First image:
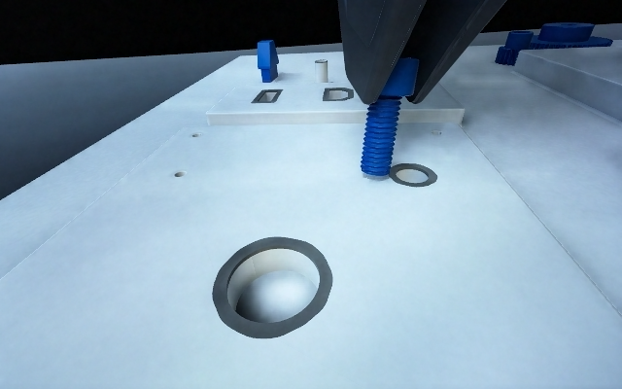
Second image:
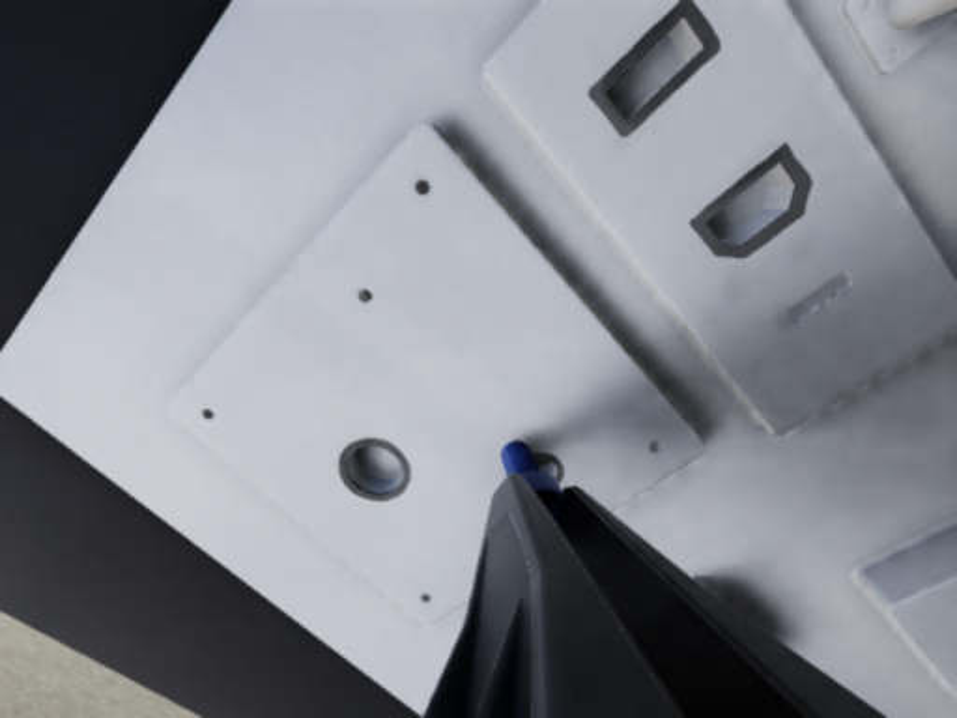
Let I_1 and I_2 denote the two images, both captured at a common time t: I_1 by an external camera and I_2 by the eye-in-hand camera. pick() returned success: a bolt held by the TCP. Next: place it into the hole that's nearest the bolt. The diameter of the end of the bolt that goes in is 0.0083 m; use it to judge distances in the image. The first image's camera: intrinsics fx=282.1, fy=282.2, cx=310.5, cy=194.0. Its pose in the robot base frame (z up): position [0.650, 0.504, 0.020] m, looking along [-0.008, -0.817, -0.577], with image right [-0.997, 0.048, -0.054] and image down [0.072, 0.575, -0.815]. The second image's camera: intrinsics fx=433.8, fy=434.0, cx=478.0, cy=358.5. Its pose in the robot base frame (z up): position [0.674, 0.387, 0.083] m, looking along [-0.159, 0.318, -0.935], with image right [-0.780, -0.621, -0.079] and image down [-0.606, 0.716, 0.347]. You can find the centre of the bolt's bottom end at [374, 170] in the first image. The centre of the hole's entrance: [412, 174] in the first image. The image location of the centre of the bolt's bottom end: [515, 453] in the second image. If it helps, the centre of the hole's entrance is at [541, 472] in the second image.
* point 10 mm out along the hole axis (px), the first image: [417, 141]
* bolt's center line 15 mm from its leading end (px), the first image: [382, 115]
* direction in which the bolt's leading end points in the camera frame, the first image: [-0.04, 0.91, 0.41]
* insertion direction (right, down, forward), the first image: [0.05, 0.81, 0.58]
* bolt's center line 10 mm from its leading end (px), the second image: [522, 471]
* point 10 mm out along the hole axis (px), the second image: [543, 494]
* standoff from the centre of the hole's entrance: 2 mm
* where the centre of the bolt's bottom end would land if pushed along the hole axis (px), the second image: [515, 449]
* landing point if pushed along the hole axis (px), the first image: [374, 175]
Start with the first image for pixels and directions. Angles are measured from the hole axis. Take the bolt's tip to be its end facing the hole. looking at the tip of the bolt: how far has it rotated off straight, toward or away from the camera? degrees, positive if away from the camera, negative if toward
-12.0°
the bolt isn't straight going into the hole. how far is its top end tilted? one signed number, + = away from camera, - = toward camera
+12.0°
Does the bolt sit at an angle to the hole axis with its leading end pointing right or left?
left
